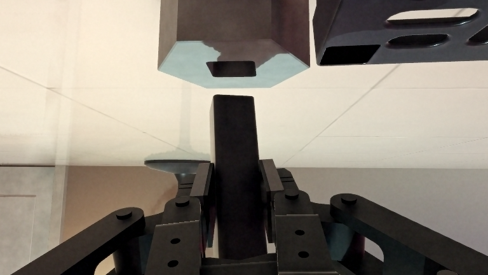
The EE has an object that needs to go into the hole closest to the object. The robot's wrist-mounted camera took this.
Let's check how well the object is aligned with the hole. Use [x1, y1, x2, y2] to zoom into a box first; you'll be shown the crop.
[130, 0, 370, 240]
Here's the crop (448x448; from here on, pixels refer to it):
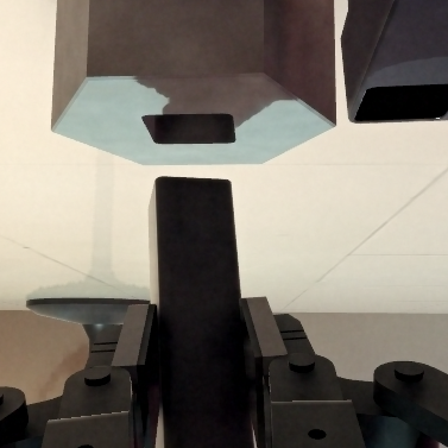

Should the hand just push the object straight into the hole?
No. Tilt the object's back end 4 deg to the left and 15 deg away from the viewer, pivoting on its leading end. Twist it 16 deg anticlockwise, as seen from its back end. Shift the object 4.6 mm away from the viewer. Then slide it straight in.

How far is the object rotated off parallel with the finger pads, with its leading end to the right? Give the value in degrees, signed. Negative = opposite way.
0

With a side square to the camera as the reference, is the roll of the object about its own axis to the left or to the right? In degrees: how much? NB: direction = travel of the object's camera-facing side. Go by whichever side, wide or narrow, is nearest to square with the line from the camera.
Right, 11 deg

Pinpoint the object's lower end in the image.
x=188, y=195

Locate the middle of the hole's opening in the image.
x=191, y=130

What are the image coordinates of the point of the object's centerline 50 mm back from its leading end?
x=198, y=369

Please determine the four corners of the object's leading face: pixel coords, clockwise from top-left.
x=155, y=175, x=233, y=178, x=217, y=214, x=147, y=211

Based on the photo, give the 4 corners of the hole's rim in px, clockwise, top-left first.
x=139, y=114, x=232, y=113, x=236, y=143, x=155, y=144

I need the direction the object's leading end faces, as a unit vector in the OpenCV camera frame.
[-0.06, -0.92, 0.39]

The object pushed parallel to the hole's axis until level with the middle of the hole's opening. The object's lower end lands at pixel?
x=189, y=124

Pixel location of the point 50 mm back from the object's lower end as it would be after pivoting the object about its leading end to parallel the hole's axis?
x=185, y=374

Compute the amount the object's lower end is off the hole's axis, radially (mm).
4.6 mm
